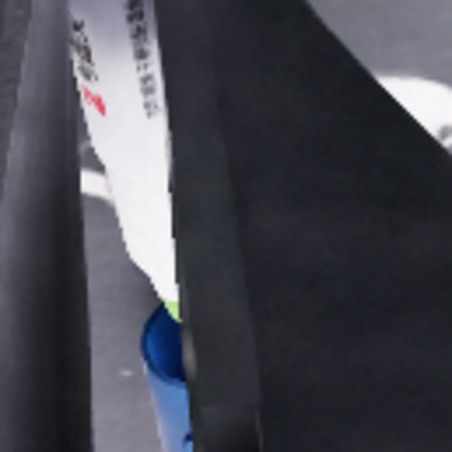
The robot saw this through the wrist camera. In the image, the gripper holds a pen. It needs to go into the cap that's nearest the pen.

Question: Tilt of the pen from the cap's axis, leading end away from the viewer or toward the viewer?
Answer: Away

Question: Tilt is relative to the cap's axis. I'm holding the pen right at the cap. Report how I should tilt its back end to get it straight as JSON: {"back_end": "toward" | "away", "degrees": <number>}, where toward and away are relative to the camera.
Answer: {"back_end": "away", "degrees": 1.6}

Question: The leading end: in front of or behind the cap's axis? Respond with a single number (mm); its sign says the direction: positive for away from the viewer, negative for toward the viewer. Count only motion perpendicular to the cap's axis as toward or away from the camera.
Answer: 3

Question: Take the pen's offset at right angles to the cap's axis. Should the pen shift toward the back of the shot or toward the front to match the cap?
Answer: Toward the front
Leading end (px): x=183, y=317
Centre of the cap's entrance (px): x=194, y=339
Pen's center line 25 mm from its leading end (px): x=158, y=196

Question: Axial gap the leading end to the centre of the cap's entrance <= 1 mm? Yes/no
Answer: Yes
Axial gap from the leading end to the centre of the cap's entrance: 0 mm
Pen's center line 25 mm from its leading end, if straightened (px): x=153, y=190
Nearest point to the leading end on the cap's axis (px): x=193, y=338
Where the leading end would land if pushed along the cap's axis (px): x=183, y=318
